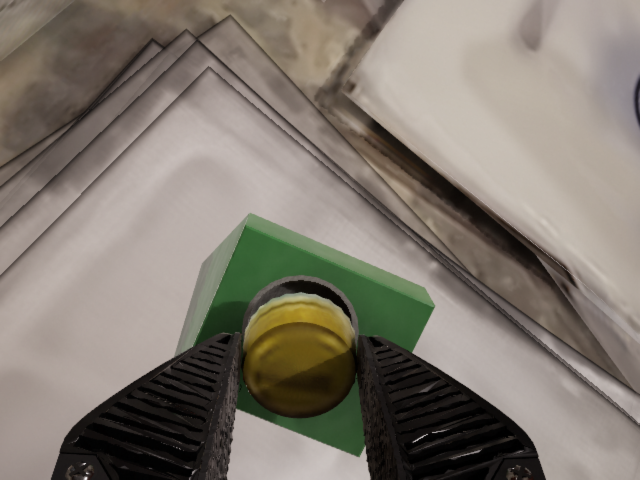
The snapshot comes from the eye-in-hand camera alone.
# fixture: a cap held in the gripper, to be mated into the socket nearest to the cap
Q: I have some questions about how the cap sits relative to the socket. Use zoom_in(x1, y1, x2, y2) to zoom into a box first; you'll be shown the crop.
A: zoom_in(190, 240, 400, 450)
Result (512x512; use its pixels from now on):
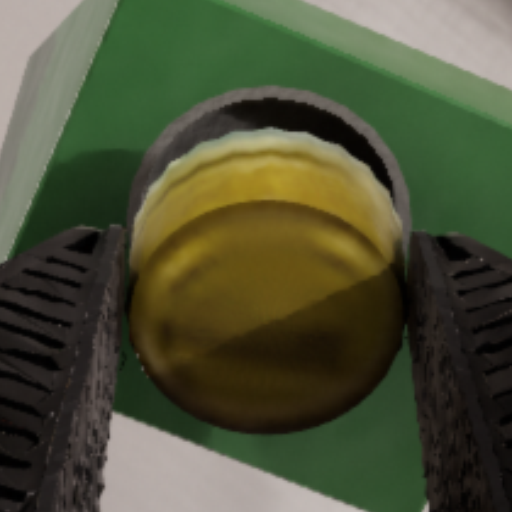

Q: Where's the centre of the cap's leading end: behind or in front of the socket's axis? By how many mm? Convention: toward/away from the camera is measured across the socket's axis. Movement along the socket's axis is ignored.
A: 1.7 mm in front

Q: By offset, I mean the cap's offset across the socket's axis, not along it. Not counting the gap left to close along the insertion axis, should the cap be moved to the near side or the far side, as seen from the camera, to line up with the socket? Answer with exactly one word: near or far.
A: far

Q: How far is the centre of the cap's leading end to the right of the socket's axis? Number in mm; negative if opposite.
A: -0.1

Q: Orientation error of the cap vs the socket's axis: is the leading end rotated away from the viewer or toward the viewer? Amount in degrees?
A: 8.9 degrees toward

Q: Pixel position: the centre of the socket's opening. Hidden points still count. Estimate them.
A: [269, 223]

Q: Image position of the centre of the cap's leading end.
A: [267, 250]

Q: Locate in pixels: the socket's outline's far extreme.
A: [268, 344]

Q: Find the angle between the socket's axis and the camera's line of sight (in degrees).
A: 20.2

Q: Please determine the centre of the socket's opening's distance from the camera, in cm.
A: 19.6 cm

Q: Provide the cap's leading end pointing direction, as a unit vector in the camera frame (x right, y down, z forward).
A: [-0.02, -0.37, 0.93]

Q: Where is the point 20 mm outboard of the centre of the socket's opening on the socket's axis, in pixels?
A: [268, 292]

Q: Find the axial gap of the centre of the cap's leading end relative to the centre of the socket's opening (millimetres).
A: 12.8

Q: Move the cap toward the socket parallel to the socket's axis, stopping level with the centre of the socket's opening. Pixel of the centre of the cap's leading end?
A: [268, 208]

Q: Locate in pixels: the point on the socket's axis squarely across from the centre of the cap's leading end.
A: [269, 266]
